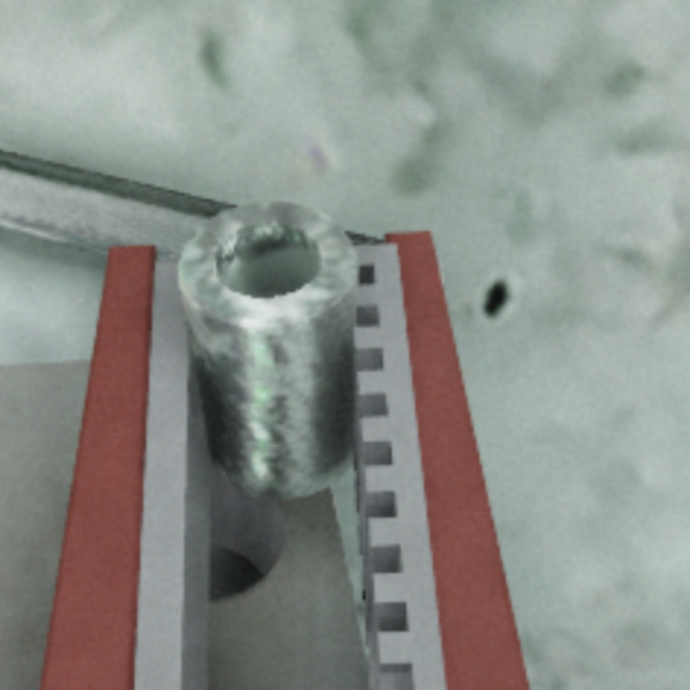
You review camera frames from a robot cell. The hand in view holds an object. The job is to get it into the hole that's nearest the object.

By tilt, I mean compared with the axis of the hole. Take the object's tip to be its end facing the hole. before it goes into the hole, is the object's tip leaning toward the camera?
no
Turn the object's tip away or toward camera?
toward
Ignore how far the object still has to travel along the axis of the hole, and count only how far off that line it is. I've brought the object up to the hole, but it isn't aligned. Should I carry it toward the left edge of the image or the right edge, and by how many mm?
The left edge, 8.3 mm
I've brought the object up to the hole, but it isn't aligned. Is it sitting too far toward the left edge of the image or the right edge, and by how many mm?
The right edge, 8.3 mm
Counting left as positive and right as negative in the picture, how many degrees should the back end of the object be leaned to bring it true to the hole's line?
-6°
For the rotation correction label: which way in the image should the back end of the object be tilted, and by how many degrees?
Right, 6°
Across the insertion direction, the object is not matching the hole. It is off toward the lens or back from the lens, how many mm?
Back from the lens, 0.8 mm.
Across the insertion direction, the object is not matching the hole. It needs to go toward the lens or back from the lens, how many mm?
Toward the lens, 0.8 mm.
